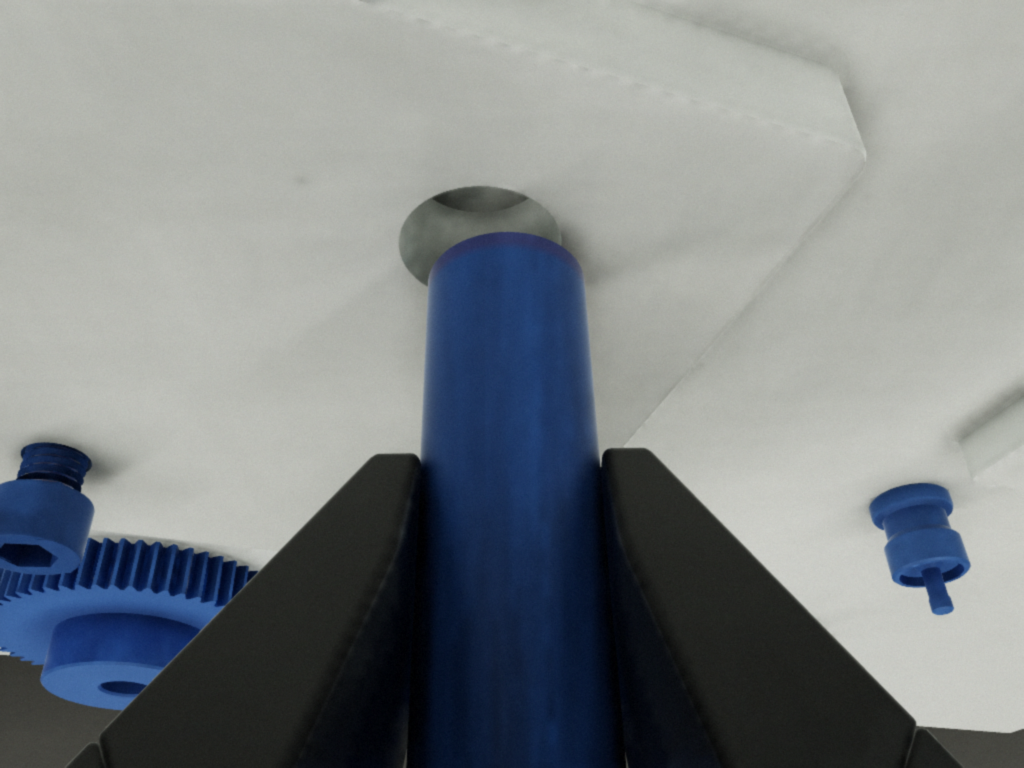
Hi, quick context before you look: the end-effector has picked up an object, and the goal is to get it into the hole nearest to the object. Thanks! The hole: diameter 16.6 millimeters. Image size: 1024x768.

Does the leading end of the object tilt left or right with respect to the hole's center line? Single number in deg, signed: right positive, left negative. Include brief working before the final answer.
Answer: Leading end at [506, 283]
30 mm back along its center line: [512, 550]
If it were straight, that would be at [514, 550]
The difference has a component of 1.9 px left
At about 11.77 px/mm, that's 1.9 / 11.77 = 0.2 mm
Its tail end leans asin(0.2 / 30) = 0° that way
Answer: 0

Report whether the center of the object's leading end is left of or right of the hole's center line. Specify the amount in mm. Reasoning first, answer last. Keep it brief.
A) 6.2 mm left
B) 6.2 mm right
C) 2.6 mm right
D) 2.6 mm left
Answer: Leading end at [506, 283], hole at [480, 247]
Gap along the axis ≈ 3.5 mm
Pushed straight in, it lands at [505, 257]
Its miss has a component of 24.8 px right
Scale that way ≈ 9.51 px/mm
Offset = 24.8 / 9.51 = 2.6 mm
Answer: C

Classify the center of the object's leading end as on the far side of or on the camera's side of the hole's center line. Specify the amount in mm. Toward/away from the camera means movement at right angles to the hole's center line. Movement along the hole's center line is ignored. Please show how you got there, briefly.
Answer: Leading end at [506, 283], hole at [480, 247]
Gap along the axis ≈ 3.5 mm
Pushed straight in, it lands at [505, 257]
Its miss has a component of 10.6 px away from the camera
Scale that way ≈ 6.54 px/mm
Offset = 10.6 / 6.54 = 1.6 mm
Answer: 1.6 mm to the far side
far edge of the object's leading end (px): [506, 331]
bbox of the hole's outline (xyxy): [399, 188, 560, 299]
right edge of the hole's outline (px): [561, 246]
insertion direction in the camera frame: [-0.03, -0.82, 0.57]
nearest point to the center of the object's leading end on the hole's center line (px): [480, 273]
